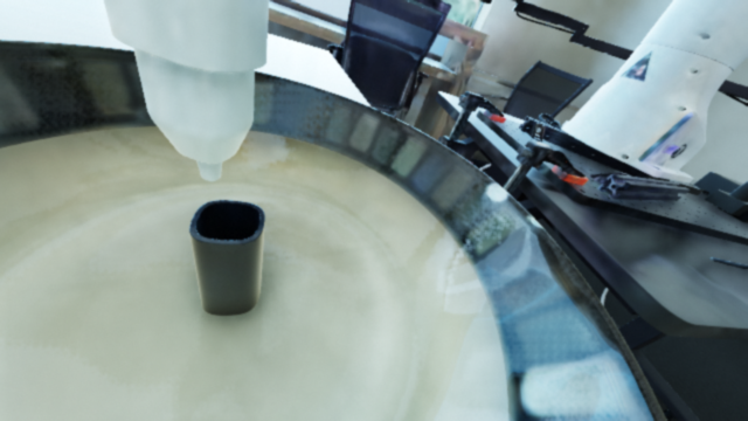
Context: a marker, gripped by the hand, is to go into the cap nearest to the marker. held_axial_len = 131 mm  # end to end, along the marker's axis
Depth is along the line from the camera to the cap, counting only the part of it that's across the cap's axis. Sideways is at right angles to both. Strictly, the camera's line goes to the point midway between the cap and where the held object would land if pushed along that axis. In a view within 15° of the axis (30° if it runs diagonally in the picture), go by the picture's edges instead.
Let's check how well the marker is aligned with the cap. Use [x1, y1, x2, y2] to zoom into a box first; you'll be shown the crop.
[40, 0, 390, 350]
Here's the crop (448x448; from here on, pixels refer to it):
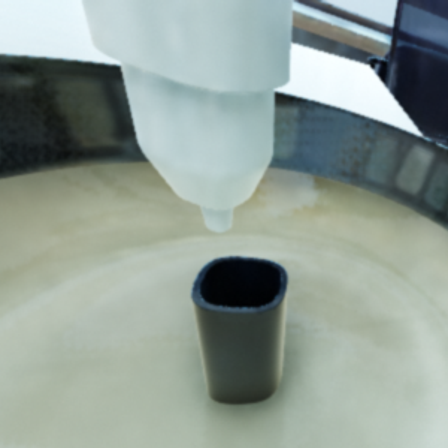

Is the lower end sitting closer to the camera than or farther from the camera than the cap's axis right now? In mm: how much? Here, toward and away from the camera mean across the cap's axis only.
closer, 6 mm

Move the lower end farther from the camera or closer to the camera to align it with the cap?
farther

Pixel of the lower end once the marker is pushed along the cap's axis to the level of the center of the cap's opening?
(225, 304)

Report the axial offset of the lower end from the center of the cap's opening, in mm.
18 mm

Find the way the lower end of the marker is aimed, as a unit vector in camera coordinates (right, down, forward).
[-0.29, 0.75, 0.60]

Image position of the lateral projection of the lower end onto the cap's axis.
(240, 210)

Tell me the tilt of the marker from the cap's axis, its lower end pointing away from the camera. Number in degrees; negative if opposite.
1

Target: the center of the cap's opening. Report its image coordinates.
(243, 282)

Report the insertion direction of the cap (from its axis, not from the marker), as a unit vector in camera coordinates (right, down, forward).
[-0.30, 0.75, 0.59]

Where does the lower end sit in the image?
(219, 229)
